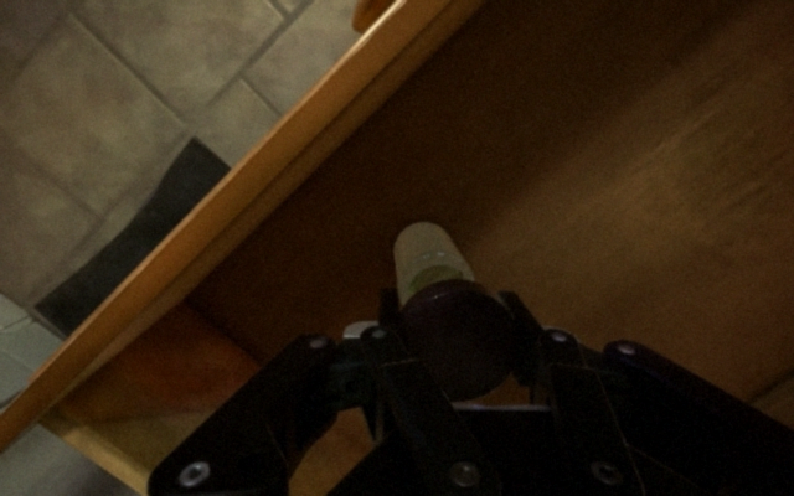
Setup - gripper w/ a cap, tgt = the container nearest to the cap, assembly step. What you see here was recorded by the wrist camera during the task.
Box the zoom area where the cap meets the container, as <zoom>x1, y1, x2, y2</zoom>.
<zoom>340, 200, 580, 440</zoom>
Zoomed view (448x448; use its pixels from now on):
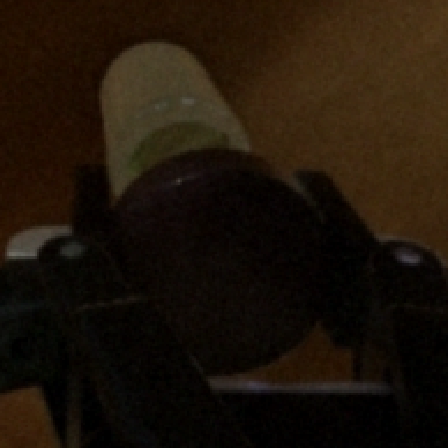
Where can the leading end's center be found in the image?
(210, 249)
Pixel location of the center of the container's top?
(185, 181)
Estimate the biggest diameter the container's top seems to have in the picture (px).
141 px
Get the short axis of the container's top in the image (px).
127 px
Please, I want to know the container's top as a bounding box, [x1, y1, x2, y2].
[115, 114, 255, 245]
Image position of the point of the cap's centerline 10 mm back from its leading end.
(218, 273)
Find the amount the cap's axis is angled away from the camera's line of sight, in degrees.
29°
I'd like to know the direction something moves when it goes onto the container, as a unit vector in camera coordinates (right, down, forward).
[-0.03, -0.27, 0.96]
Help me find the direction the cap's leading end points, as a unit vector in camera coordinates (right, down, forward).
[-0.03, -0.26, 0.96]
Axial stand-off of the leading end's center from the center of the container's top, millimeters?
51 mm
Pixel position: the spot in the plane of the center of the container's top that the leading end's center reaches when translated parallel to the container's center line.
(178, 158)
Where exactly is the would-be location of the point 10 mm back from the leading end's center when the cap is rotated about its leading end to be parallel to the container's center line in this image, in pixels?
(218, 274)
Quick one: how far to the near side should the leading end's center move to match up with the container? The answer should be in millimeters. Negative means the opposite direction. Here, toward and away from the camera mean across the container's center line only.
-7
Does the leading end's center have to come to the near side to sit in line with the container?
no
